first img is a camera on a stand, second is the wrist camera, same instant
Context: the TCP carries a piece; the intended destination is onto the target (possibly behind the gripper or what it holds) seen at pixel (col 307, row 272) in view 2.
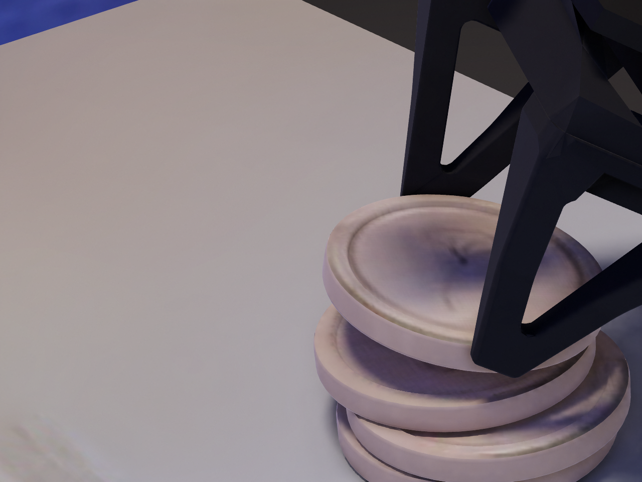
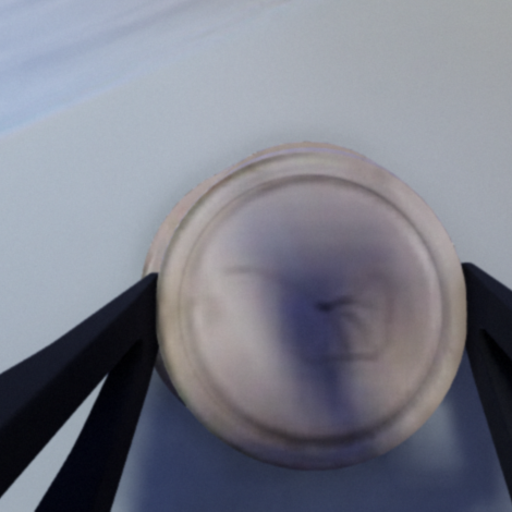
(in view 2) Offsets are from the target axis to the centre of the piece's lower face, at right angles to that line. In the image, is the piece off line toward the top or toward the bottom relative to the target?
Toward the bottom
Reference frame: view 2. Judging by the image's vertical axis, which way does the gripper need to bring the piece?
Up
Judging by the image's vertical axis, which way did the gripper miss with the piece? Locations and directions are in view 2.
Down
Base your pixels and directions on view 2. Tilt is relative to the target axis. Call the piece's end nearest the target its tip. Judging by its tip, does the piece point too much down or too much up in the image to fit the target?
up
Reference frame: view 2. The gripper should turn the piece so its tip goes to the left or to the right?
So the tip goes to the left.
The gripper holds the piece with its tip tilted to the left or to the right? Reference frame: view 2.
The tip is tilted to the right.
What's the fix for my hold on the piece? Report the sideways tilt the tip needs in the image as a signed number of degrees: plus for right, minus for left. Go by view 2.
-4°
